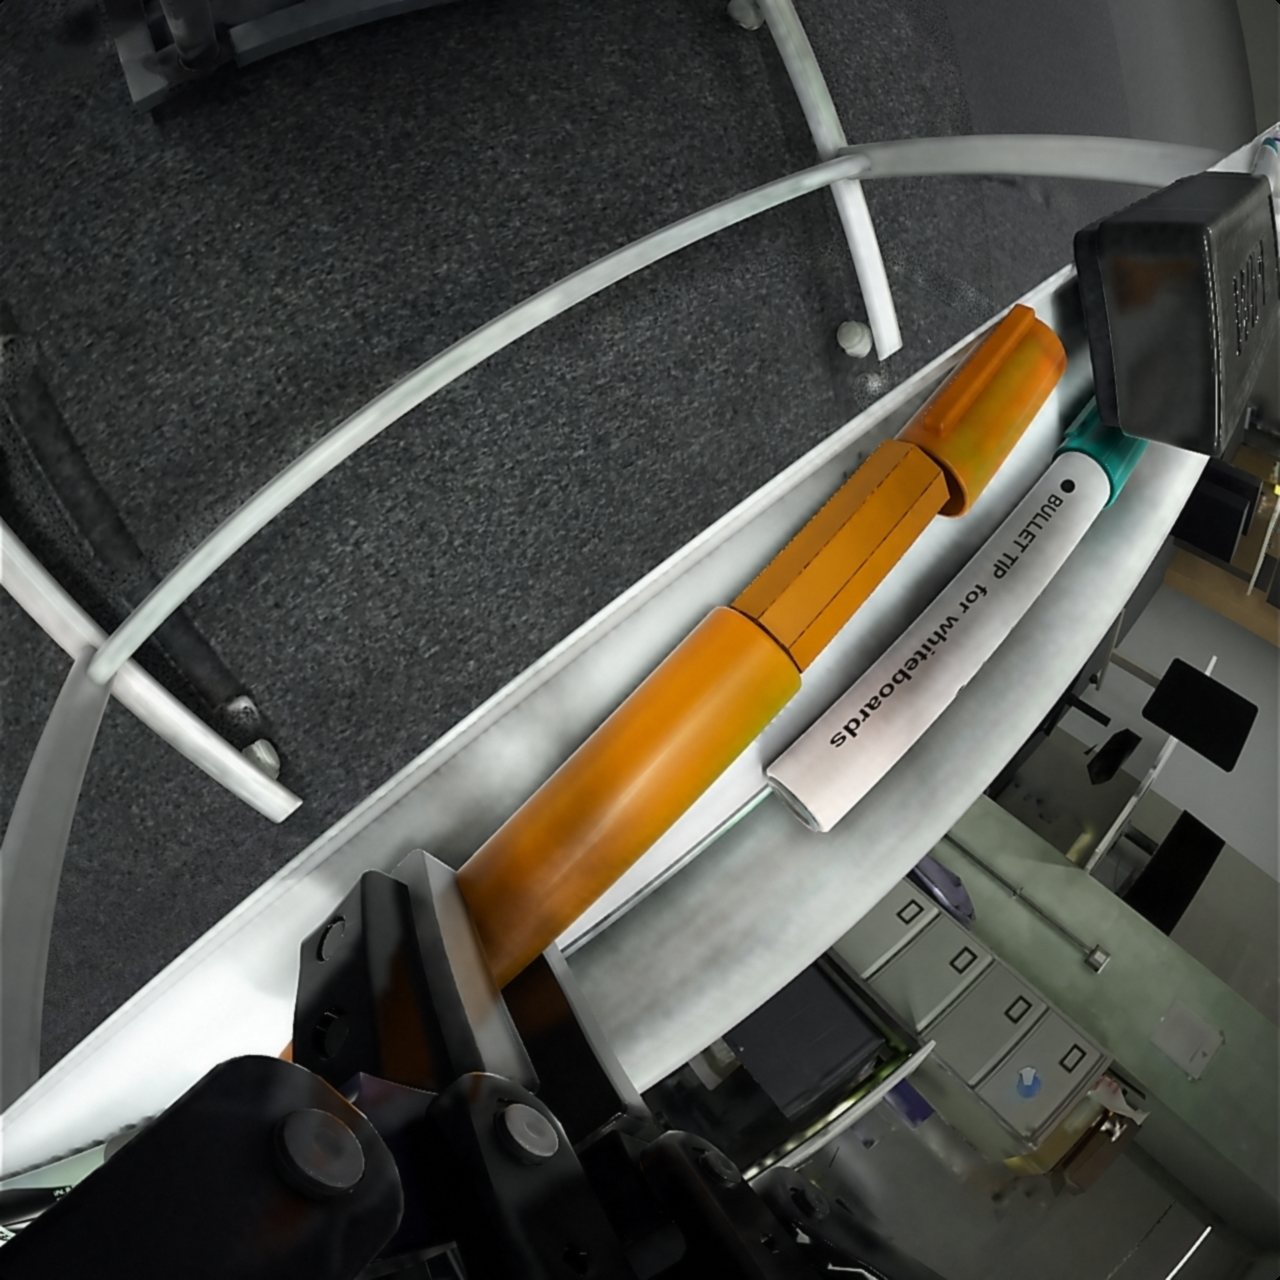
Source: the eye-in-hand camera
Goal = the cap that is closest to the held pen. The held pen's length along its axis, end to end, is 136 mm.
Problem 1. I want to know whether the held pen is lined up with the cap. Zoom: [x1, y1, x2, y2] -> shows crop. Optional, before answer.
[700, 360, 1100, 760]
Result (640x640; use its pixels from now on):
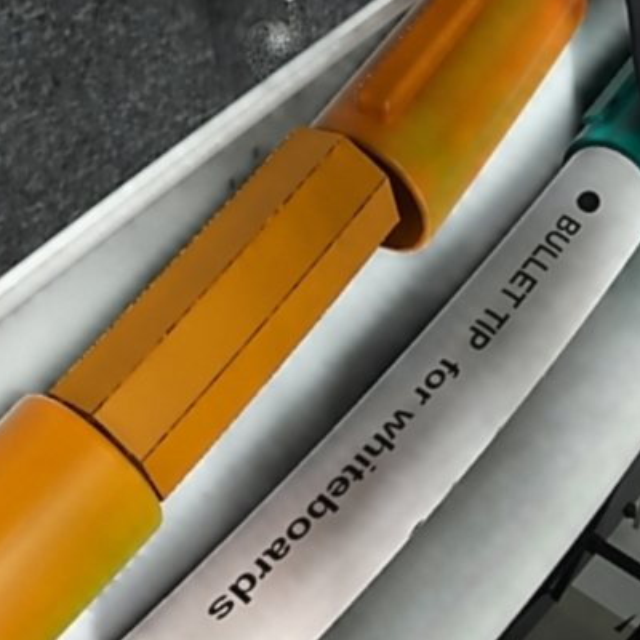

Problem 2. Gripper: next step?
Tilt the held pen's tail end 5° farther from the camera, pivoting on its leading end. Move the held pen 2 mm right and 3 mm farther from the camera. Then guide it straight in.

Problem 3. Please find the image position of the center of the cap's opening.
(361, 193)

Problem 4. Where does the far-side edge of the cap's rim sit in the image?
(338, 219)

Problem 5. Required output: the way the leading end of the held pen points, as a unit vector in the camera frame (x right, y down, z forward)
[0.69, -0.71, 0.11]

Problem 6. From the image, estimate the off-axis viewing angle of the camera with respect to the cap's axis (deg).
60°

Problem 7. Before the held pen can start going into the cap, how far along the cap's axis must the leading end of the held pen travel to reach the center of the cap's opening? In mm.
2 mm

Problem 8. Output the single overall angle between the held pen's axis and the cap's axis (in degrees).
5°
